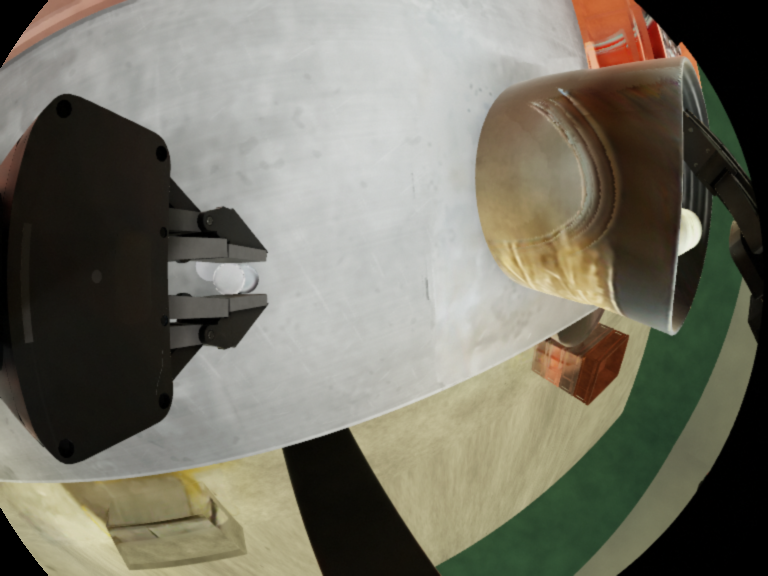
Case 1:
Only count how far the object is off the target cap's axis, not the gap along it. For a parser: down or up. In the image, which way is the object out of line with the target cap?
up

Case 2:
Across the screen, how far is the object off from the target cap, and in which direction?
8 mm to the left
